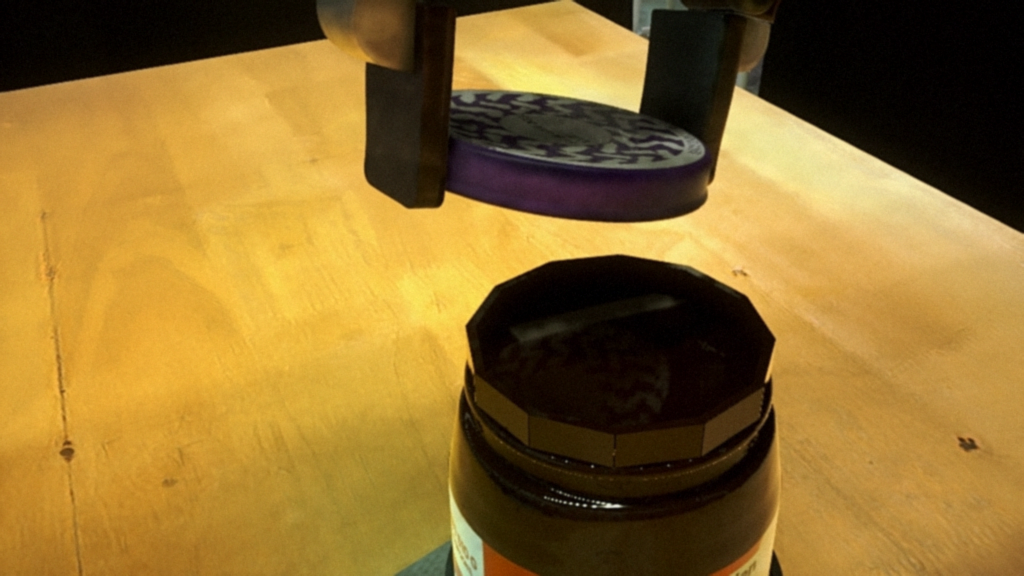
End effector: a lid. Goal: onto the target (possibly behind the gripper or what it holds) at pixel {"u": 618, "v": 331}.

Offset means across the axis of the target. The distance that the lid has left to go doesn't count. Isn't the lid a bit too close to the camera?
No
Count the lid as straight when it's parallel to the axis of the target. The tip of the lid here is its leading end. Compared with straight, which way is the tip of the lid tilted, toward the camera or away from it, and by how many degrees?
Toward the camera, 11°
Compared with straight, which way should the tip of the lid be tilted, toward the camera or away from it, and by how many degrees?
Away from the camera, 11°
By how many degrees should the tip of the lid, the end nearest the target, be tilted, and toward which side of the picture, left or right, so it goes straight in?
9° to the right
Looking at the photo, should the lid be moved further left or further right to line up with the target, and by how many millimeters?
Further right, 14.6 mm
